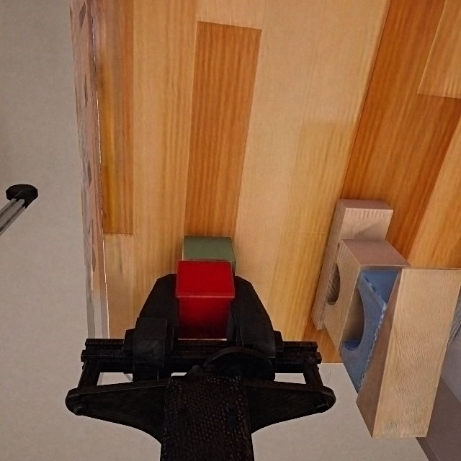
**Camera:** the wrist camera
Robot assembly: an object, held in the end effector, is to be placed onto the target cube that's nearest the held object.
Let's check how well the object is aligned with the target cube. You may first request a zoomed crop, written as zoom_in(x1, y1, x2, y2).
zoom_in(150, 220, 290, 360)
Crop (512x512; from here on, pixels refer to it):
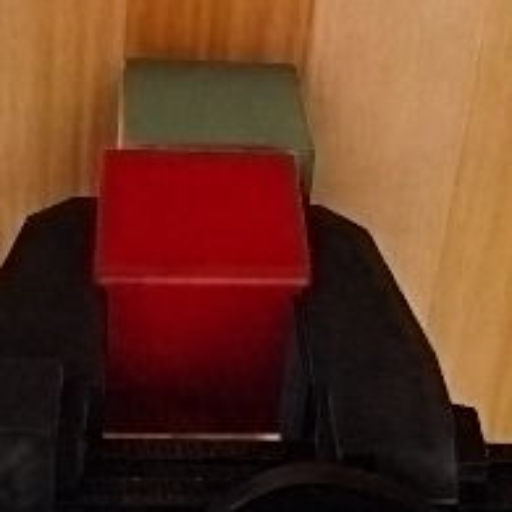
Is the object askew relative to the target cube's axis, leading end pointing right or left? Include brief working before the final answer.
Leading end at (194, 227)
20 mm back along its center line: (196, 316)
If it were straight, that would be at (200, 309)
The difference has a component of 4.1 px left
At about 7.2 px/mm, that's 4.1 / 7.2 = 0.6 mm
Its tail end leans asin(0.6 / 20) = 2° that way, so its leading end points right
Final answer: right
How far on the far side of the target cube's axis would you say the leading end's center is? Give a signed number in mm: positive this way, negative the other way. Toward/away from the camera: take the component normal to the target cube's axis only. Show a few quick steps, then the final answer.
Leading end at (194, 227), target cube at (212, 231)
Gap along the axis ≈ 1.9 mm
Pushed straight on, it lands at (193, 219)
Its miss has a component of 13.1 px closer to the camera
Scale that way ≈ 5.39 px/mm
Offset = 13.1 / 5.39 = 2.4 mm
Final answer: -2.4
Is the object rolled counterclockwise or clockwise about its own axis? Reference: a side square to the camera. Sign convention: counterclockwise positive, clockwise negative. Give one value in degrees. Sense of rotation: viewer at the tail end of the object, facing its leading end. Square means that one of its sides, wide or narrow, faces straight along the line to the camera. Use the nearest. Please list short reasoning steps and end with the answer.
Across its leading end, its midline runs from (100, 225) to (286, 228)
Square to the camera, that would run from (100, 230) to (286, 223)
So it's rolled about 4° clockwise
Final answer: -4
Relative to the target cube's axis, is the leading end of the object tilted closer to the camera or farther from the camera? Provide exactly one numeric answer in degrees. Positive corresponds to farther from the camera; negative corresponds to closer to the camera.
-3
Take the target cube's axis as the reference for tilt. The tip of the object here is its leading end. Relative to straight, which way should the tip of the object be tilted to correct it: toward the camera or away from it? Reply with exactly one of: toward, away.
away
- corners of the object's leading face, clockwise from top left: (102, 143), (295, 148), (278, 303), (98, 301)
